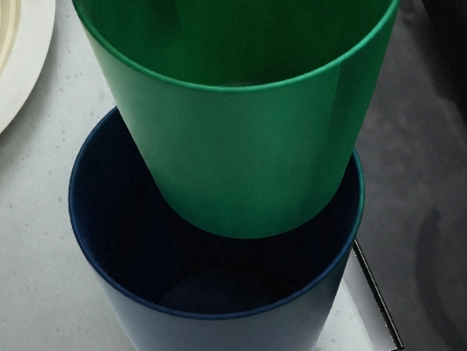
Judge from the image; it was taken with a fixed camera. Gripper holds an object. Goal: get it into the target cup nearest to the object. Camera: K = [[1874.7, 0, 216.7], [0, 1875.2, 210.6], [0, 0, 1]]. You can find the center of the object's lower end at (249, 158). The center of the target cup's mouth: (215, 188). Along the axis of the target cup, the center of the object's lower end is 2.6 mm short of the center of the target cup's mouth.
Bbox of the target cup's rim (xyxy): [73, 74, 359, 313]
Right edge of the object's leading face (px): (346, 151)
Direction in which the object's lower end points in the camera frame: [0.05, 0.54, 0.84]
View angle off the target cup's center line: 33°
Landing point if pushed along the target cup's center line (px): (249, 163)
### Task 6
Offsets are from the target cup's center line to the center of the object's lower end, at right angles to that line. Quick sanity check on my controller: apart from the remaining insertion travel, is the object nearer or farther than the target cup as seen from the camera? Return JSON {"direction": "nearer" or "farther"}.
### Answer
{"direction": "farther"}
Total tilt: 0°
